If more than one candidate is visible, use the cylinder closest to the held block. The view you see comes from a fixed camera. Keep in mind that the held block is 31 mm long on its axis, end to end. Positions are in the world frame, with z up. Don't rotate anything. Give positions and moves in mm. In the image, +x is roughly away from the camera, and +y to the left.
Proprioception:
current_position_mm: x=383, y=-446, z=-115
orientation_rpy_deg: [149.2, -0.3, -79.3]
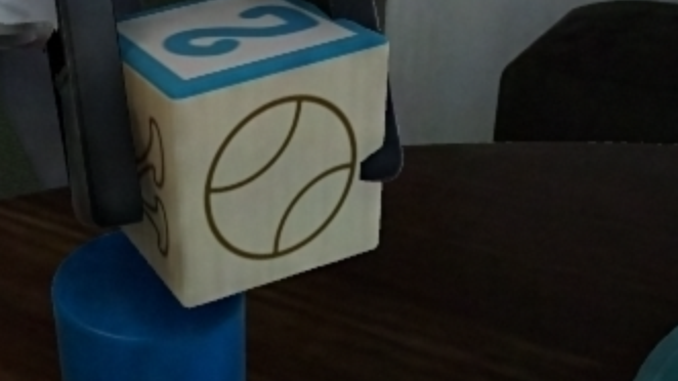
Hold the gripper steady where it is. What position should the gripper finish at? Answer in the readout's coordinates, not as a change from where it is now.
x=383, y=-446, z=-115
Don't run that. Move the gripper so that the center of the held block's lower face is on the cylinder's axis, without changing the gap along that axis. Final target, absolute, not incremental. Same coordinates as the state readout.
x=383, y=-433, z=-115
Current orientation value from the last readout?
[149.2, -0.3, -79.3]
